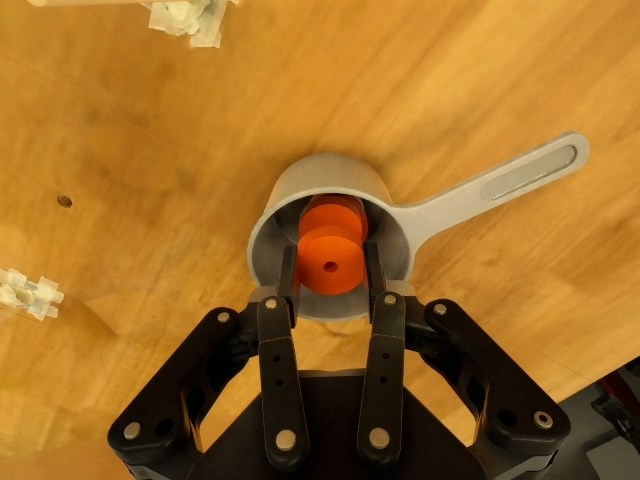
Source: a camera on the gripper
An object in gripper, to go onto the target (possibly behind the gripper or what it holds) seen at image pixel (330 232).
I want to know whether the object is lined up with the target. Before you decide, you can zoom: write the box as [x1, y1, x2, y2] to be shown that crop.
[280, 160, 440, 320]
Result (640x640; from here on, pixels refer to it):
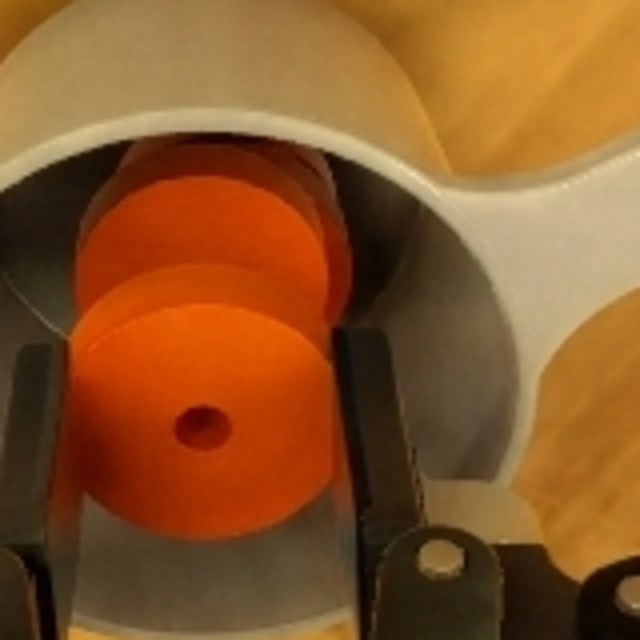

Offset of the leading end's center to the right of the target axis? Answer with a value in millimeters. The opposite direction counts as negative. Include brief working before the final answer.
Leading end at (201, 381), target at (201, 288)
Gap along the axis ≈ 24.9 mm
Pushed straight on, it lands at (199, 277)
Its miss has a component of 1.4 px to the left
Scale that way ≈ 7.02 px/mm
Offset = 1.4 / 7.02 = 0.2 mm
Answer: -0.2

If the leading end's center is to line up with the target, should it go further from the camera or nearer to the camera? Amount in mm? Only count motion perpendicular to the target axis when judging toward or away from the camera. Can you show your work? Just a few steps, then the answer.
Leading end at (201, 381), target at (201, 288)
Gap along the axis ≈ 24.9 mm
Pushed straight on, it lands at (199, 277)
Its miss has a component of 11.1 px nearer to the camera
Scale that way ≈ 5.89 px/mm
Offset = 11.1 / 5.89 = 1.9 mm
Answer: Further, 1.9 mm

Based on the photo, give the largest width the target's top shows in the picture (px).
256 px

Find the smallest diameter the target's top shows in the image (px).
211 px

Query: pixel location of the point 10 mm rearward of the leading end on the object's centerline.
(202, 429)

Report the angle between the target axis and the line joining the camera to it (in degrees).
33°

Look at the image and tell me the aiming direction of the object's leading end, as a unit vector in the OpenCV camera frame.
[0.01, -0.56, 0.83]

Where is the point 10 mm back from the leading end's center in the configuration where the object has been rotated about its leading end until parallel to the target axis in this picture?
(202, 429)
